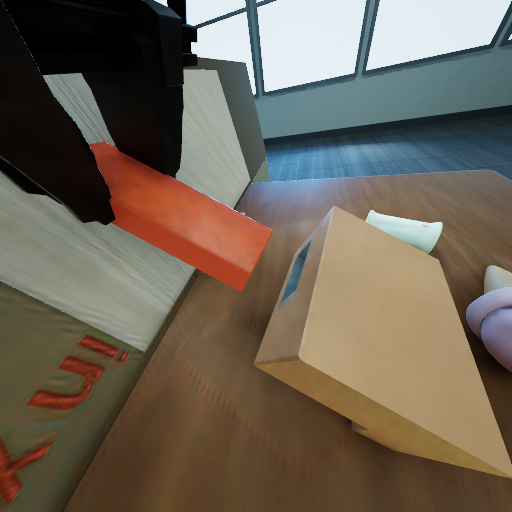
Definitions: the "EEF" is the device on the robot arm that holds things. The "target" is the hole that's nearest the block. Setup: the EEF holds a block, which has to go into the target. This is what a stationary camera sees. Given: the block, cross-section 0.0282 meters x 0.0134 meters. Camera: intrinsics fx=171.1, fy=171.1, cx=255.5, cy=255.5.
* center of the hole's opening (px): (296, 269)
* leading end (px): (258, 259)
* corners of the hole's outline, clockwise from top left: (311, 239), (295, 289), (280, 302), (297, 256)
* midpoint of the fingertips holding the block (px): (121, 188)
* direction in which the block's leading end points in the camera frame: [0.88, 0.47, -0.01]
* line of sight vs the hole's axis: 78 deg
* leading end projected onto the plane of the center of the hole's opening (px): (295, 279)
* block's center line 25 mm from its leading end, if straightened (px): (207, 231)
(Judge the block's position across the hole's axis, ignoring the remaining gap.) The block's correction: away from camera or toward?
Away from the camera.
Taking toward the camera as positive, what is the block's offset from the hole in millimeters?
6.9 mm
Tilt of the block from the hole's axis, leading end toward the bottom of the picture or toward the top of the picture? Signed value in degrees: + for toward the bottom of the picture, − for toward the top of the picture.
0
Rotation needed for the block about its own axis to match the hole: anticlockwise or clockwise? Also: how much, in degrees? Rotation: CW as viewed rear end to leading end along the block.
7 deg clockwise
